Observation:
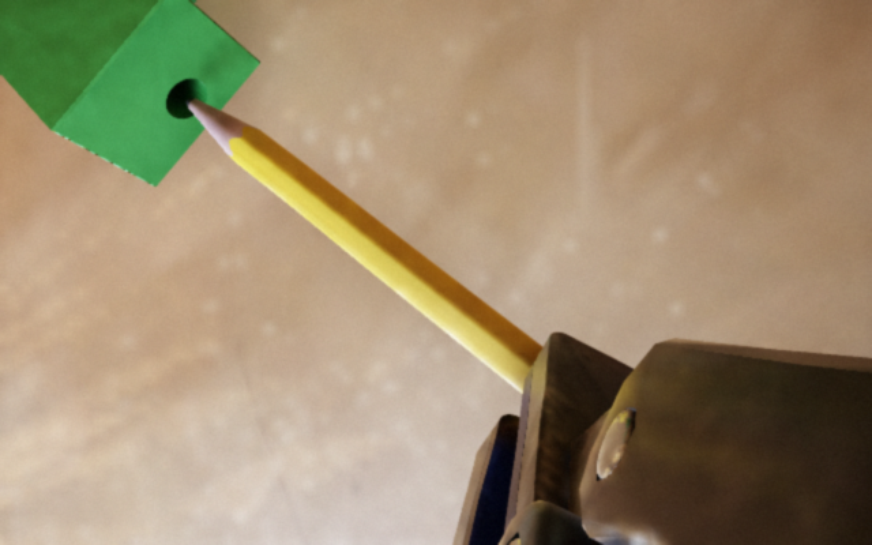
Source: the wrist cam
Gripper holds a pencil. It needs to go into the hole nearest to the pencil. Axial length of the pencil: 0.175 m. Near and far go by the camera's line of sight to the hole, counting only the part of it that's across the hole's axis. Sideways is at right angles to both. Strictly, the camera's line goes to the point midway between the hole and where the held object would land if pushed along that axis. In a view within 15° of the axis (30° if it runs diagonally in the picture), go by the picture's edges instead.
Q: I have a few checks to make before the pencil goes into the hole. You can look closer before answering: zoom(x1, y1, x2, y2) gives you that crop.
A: zoom(110, 40, 290, 220)
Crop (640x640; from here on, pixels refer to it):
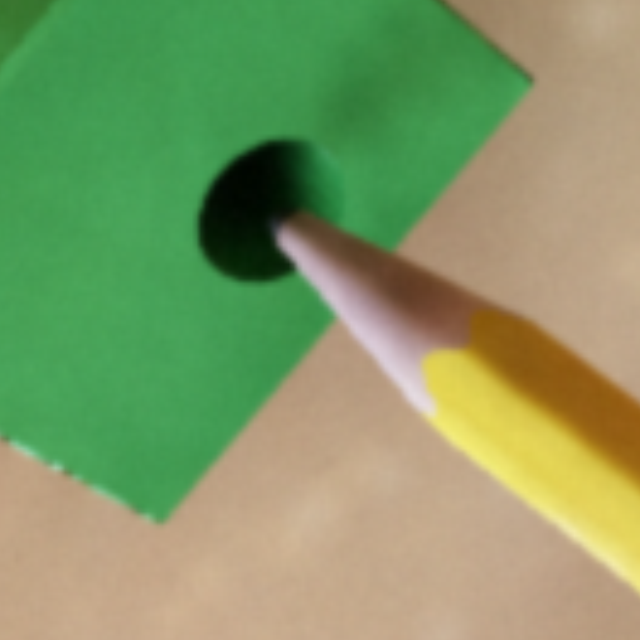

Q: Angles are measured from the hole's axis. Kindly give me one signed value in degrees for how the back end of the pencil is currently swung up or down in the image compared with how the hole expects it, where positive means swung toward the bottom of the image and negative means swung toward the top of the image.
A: -4.0°

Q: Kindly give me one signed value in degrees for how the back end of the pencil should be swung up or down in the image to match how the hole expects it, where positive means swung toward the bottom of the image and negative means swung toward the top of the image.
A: +4.0°

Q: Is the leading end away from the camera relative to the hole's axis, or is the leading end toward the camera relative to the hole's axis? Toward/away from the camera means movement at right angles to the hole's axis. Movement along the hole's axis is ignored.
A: Toward
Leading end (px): (280, 217)
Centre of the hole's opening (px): (273, 211)
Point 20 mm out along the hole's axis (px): (499, 426)
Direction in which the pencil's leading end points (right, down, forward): [-0.71, -0.55, 0.44]
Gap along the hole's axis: 3 mm
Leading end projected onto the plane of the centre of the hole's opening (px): (251, 189)
